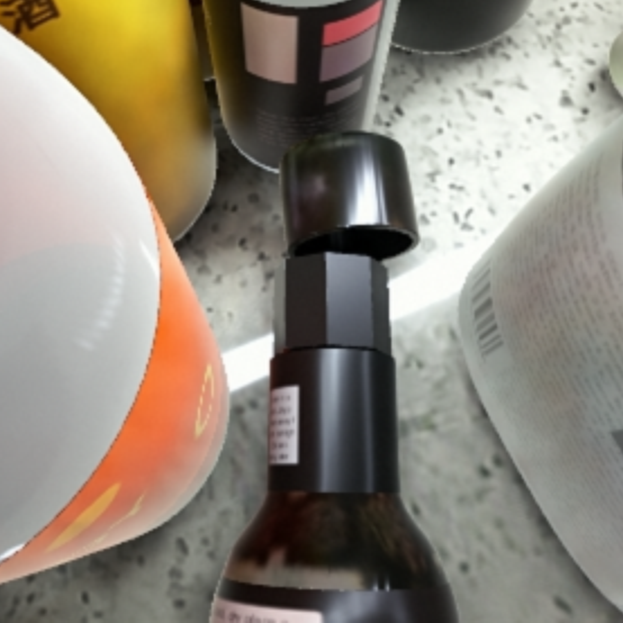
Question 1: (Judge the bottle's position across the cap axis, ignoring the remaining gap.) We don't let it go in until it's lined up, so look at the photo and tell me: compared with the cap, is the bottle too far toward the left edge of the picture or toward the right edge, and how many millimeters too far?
Toward the left edge, 6 mm
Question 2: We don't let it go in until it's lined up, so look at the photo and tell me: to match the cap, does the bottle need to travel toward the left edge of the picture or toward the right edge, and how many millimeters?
Toward the right edge, 6 mm
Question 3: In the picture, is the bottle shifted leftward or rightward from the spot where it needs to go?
It's shifted leftward.
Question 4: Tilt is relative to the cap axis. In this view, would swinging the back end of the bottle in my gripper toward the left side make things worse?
Yes
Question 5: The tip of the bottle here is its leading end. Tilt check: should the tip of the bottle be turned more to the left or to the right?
left
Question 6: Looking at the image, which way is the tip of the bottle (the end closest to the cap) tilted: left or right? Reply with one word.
right
